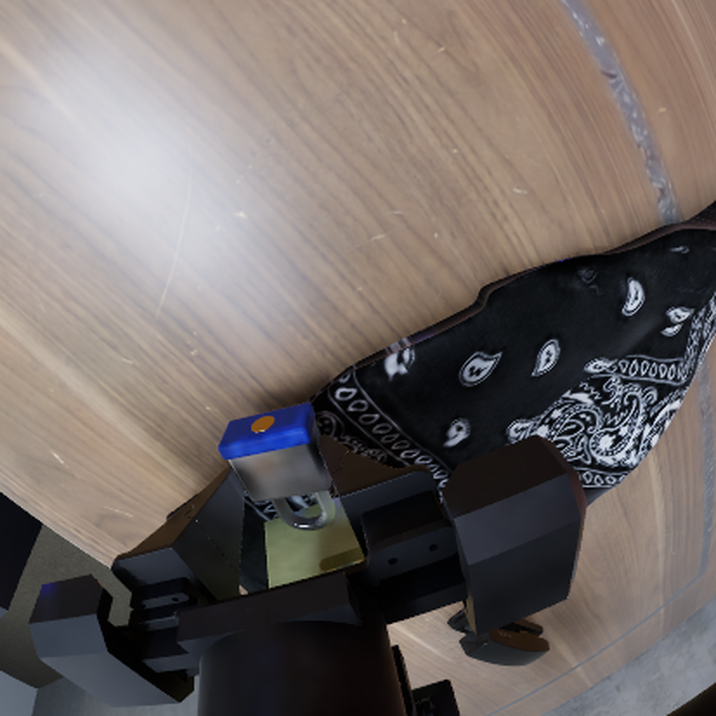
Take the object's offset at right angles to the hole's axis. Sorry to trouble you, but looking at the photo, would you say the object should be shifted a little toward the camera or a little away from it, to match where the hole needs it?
toward
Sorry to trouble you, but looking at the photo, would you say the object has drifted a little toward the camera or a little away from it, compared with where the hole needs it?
away
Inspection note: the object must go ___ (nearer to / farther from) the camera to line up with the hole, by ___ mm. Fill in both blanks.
Nearer to, 12.4 mm
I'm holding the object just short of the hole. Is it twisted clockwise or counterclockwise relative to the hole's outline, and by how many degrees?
Clockwise, 14.5 degrees.
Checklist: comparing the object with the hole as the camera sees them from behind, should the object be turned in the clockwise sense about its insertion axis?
No
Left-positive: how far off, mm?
7.7 mm
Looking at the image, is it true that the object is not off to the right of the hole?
Yes
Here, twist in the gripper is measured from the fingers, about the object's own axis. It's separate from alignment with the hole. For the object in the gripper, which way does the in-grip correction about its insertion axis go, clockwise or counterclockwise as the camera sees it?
counterclockwise
